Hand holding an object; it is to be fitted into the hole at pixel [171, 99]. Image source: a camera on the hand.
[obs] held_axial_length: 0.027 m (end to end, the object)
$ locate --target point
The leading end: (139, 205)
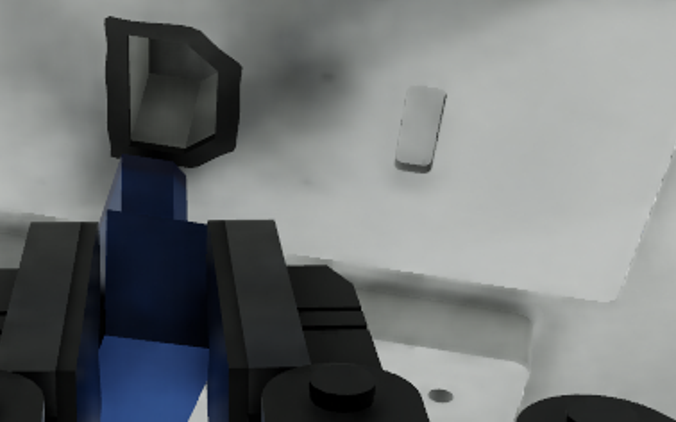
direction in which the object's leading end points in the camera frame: [-0.04, -0.71, 0.70]
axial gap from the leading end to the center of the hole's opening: 3.4 mm

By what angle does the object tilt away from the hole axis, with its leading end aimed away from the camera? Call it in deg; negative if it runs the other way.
4

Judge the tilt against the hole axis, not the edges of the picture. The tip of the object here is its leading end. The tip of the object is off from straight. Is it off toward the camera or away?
away

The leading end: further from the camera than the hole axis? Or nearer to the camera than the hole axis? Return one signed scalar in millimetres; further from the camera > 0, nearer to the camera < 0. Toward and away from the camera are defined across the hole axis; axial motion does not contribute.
15.7

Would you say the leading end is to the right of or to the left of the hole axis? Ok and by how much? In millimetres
left, 0.5 mm

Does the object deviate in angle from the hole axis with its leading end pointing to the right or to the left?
left

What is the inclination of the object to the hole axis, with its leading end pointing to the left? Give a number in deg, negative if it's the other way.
11
